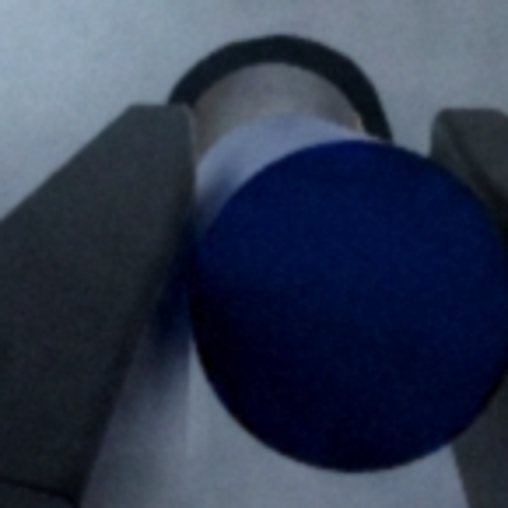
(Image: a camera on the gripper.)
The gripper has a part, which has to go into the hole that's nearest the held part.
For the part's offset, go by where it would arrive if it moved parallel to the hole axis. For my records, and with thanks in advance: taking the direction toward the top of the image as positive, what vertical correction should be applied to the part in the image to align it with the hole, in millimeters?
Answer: +1.8 mm
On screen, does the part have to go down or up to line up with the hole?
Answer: Up
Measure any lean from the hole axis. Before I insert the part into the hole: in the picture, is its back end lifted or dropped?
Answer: Lifted
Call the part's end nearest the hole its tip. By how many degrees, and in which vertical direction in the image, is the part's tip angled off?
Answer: 5.1° down
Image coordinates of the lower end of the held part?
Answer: (287, 216)
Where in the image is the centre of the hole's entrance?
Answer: (272, 157)
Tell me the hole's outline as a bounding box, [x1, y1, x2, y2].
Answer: [178, 62, 366, 251]
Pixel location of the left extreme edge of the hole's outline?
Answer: (177, 157)
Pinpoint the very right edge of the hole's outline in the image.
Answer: (368, 158)
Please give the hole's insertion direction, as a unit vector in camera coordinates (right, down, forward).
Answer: [0.03, -0.05, 1.00]
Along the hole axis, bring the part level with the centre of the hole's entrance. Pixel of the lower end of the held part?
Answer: (281, 177)
